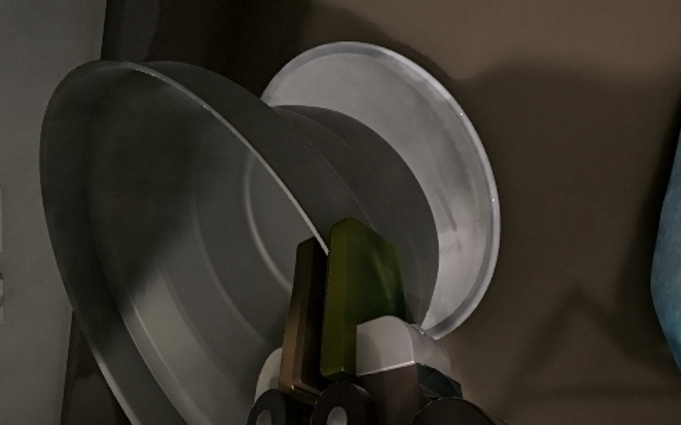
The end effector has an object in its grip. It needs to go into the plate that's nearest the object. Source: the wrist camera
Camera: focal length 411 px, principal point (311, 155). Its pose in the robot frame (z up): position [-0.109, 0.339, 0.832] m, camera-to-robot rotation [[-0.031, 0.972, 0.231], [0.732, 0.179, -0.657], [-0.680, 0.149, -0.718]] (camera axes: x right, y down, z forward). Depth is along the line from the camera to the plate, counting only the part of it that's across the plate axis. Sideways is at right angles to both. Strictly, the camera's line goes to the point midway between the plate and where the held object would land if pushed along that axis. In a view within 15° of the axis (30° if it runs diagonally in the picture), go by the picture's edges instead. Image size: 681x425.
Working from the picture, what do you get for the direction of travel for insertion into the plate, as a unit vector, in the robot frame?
[0.00, 0.00, -1.00]

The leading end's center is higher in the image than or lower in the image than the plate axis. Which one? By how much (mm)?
lower, 10 mm

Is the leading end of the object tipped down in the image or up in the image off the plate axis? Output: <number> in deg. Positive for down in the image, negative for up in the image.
-8

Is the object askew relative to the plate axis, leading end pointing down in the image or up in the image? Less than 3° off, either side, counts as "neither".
up

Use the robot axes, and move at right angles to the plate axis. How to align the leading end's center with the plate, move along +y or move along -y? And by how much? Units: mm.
-y, 9 mm

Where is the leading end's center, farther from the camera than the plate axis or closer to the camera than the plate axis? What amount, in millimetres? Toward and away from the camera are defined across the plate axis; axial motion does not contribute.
closer, 4 mm

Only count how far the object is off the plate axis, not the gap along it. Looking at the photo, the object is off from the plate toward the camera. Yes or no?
Yes

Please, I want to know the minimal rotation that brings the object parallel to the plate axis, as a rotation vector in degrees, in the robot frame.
[5, -7, 0]

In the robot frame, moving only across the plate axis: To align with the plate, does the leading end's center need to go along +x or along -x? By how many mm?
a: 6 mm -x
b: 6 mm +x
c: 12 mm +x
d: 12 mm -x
a

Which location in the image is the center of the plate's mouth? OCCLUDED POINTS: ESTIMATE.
(341, 199)

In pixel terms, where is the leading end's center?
(327, 221)

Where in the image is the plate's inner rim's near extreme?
(474, 146)

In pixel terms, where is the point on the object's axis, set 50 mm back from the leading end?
(272, 258)

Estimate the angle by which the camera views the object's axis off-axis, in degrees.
45°

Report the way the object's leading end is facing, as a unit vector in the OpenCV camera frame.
[0.61, -0.27, 0.74]

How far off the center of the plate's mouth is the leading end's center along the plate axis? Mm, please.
24 mm

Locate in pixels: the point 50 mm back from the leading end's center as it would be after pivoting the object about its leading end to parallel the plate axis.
(266, 246)

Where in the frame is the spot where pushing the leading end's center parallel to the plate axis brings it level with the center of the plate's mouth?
(351, 212)
